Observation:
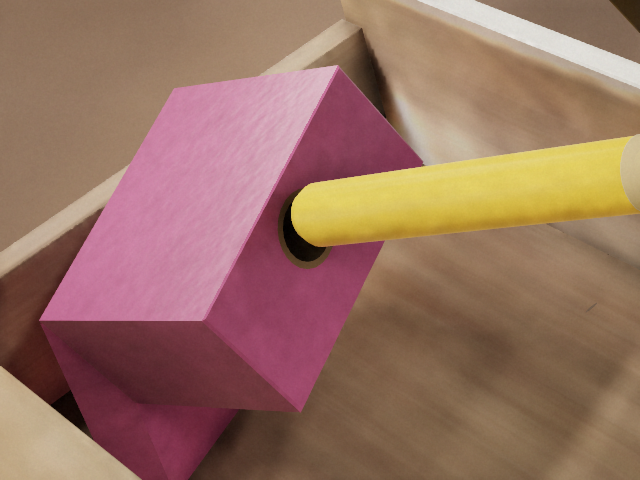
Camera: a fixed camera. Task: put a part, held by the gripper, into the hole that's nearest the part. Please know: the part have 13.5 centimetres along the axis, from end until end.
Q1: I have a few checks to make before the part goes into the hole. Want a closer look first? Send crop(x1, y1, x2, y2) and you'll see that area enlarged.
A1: crop(220, 50, 510, 340)
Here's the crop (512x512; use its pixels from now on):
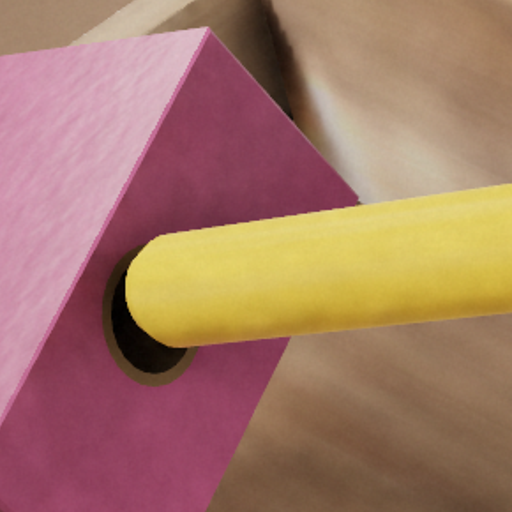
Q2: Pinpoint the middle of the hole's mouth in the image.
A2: (153, 314)
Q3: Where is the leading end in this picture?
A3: (158, 291)
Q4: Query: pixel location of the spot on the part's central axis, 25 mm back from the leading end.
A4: (294, 273)
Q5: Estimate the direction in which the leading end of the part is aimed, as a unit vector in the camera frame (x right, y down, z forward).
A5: [-0.67, 0.08, 0.74]
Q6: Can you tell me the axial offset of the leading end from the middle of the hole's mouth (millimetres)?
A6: 6.9
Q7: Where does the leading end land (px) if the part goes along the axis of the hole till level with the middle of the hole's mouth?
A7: (121, 294)
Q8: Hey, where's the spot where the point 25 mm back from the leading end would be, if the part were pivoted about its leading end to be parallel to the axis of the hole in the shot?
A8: (300, 283)
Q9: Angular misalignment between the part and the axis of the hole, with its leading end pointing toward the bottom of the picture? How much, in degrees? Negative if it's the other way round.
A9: 3
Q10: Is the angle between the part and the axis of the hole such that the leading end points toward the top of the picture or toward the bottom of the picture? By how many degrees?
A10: 3° down
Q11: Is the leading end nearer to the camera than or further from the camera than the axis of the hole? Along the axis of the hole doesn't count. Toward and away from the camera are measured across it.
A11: Nearer
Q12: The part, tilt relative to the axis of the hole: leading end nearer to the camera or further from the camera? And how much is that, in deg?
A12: 2° further
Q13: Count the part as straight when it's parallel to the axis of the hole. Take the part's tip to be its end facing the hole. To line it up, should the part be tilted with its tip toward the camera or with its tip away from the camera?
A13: Tilt it 2° with its tip toward the camera.
